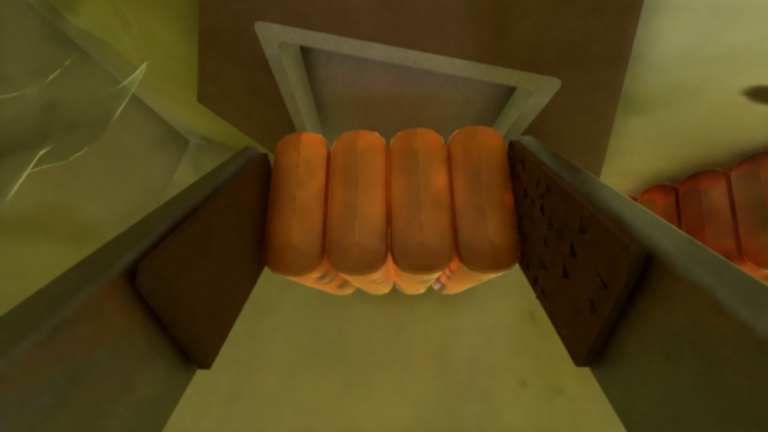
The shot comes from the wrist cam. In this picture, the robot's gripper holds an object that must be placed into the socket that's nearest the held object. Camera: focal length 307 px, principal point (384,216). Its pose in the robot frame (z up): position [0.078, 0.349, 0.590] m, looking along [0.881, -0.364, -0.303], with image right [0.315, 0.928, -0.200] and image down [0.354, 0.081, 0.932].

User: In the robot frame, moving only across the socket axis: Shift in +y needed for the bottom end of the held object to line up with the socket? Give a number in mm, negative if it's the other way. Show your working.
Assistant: Move right ≈ -1.9 mm, along [0.39, 0.92, 0.00]
Move away from the camera ≈ -5.7 mm, along [0.92, -0.39, 0.00]
y: -1.9 × 0.92 + -5.7 × -0.39 = 0.5 mm
=> 0.5
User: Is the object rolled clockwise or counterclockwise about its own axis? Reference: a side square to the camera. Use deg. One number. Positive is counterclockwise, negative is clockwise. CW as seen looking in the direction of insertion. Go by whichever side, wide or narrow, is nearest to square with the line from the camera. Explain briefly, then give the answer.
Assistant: Across its leading end, its midline runs from (315,182) to (468,177)
Square to the camera, that would run from (314,181) to (468,178)
So it's rolled about 1° counterclockwise
=> 1
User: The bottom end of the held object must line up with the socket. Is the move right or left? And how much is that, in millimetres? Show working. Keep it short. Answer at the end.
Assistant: Leading end at (391,179), socket at (394,142)
Gap along the axis ≈ 12.7 mm
Pushed straight in, it lands at (397,151)
Its miss has a component of 4.9 px right
Scale that way ≈ 2.61 px/mm
Offset = 4.9 / 2.61 = 1.9 mm
=> Left, 1.9 mm
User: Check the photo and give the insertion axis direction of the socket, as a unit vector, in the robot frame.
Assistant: [0.00, 0.00, -1.00]
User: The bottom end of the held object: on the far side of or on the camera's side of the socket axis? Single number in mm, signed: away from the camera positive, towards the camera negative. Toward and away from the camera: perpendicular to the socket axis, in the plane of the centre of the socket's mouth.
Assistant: 5.7
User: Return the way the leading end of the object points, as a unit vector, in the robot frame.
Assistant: [-0.06, -0.20, -0.98]
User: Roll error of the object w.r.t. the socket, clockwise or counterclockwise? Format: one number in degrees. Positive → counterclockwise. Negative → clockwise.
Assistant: 5
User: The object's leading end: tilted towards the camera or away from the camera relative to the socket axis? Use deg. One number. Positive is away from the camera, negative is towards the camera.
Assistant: 1
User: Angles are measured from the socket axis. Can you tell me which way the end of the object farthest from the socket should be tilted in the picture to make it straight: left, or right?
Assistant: Left
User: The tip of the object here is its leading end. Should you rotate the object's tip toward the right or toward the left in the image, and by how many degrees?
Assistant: Toward the right, 12°
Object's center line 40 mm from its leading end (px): (392,287)
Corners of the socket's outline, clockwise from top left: (274,39), (536,90), (457,197), (320,169)
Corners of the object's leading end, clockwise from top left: (282,130), (496,122), (453,208), (333,211)
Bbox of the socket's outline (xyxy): [274, 39, 536, 197]
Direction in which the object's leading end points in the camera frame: [-0.01, -0.95, 0.31]
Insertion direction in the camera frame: [0.20, -0.93, 0.30]
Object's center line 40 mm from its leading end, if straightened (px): (368,285)
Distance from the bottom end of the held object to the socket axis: 6.0 mm
